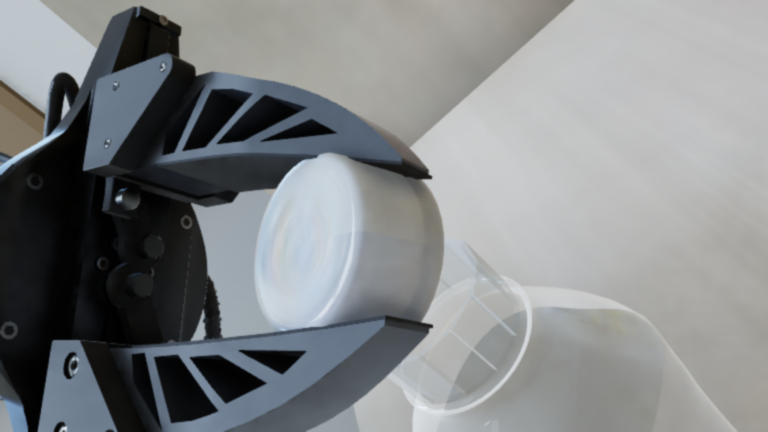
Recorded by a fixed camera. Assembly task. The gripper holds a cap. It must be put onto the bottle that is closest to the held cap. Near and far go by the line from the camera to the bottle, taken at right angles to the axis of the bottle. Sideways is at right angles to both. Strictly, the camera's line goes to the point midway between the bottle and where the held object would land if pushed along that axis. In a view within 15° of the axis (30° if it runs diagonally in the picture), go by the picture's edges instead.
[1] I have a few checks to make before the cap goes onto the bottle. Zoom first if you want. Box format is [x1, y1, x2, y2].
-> [260, 110, 560, 410]
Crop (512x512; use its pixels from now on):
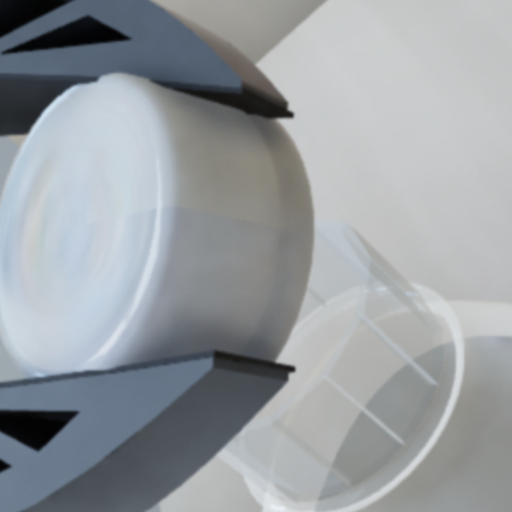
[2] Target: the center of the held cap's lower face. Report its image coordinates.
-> (204, 256)
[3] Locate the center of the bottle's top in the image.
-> (262, 322)
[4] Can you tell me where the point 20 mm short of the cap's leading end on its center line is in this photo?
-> (75, 228)
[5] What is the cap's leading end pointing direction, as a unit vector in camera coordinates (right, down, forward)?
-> [0.76, 0.20, 0.62]
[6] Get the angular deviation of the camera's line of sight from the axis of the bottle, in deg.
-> 55°
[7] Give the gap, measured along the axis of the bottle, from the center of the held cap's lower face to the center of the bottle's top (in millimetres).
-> 14.5 mm
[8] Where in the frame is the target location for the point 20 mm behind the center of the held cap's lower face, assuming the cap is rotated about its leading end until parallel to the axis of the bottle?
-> (97, 162)
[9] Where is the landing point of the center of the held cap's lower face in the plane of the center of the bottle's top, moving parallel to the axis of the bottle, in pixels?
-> (274, 318)
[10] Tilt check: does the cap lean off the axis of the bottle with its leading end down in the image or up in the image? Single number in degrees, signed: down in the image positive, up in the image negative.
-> -22
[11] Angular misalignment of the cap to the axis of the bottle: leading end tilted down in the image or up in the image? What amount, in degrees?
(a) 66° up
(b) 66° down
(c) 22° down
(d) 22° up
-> d
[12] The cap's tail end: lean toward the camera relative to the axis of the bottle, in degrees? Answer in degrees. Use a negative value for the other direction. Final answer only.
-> 12
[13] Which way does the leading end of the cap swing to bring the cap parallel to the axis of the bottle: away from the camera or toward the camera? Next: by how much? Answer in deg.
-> Toward, 12°
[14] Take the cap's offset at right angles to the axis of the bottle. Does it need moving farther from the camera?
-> Yes.
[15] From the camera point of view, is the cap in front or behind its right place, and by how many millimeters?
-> In front, 1.4 mm
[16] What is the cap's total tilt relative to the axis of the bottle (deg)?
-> 25°
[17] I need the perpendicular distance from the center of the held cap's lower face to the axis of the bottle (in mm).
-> 2.1 mm
